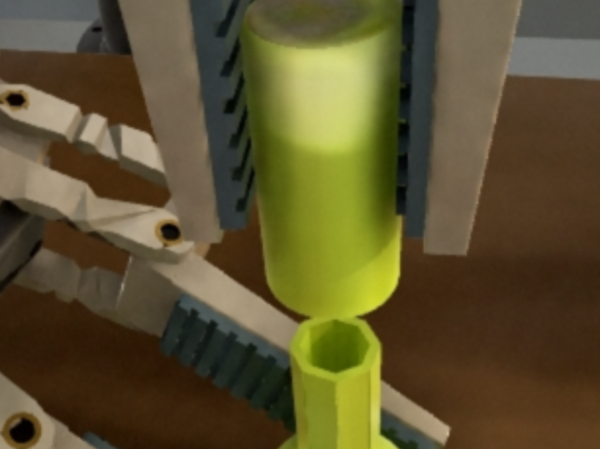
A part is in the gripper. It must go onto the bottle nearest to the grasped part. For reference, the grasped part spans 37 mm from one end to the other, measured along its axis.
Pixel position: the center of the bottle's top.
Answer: x=334, y=344
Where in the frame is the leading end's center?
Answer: x=331, y=274
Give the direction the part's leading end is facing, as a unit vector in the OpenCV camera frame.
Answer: [0.13, 0.78, 0.61]
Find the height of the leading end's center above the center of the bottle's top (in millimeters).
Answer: 17.2 mm
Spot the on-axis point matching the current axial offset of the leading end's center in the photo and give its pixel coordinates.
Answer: x=332, y=257
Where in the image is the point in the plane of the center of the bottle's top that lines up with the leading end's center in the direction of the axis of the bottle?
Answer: x=334, y=362
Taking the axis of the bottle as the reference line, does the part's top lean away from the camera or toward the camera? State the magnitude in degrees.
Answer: Away, 1°
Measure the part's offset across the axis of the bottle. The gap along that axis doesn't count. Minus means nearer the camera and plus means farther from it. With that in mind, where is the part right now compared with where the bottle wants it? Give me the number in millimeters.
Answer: -3.1 mm
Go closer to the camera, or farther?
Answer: Farther.
